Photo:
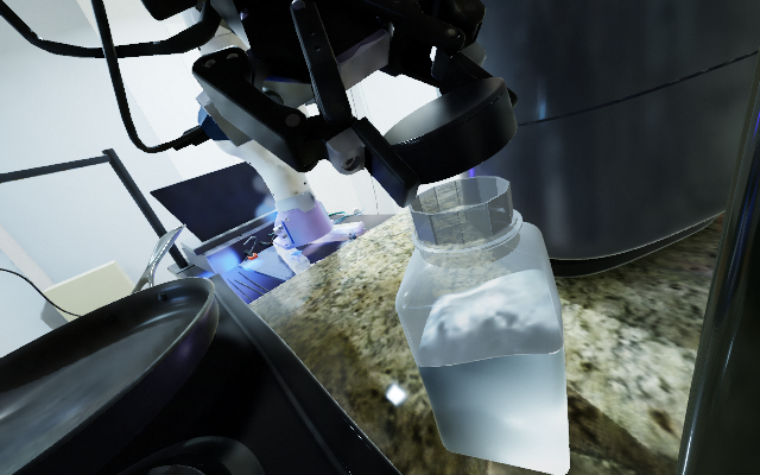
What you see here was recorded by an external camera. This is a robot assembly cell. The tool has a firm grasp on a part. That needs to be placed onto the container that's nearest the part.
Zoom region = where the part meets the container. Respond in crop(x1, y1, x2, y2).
crop(390, 90, 580, 280)
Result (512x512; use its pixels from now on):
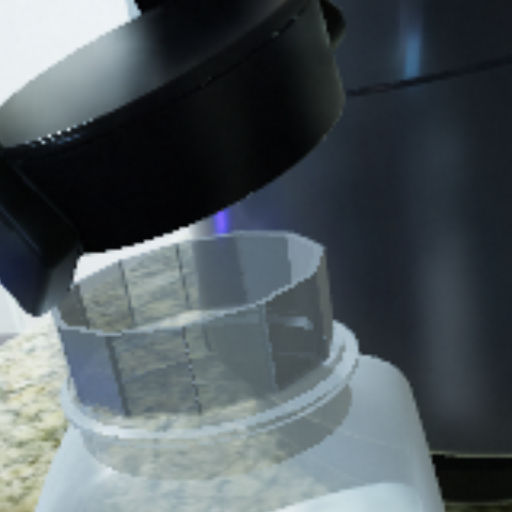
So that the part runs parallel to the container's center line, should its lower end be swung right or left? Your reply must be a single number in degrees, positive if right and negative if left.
-9
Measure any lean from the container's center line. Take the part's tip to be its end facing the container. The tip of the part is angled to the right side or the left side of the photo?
It is angled to the right side.
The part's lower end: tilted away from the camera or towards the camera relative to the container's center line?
Away
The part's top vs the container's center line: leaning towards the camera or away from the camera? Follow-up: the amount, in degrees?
10 degrees towards
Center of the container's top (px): (178, 277)
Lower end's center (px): (167, 163)
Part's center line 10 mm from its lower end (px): (146, 109)
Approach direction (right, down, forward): [0.29, 0.88, 0.38]
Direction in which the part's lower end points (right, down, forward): [0.47, 0.74, 0.47]
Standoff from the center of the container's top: 21 mm
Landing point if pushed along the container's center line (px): (190, 279)
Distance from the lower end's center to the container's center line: 3 mm
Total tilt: 14 degrees
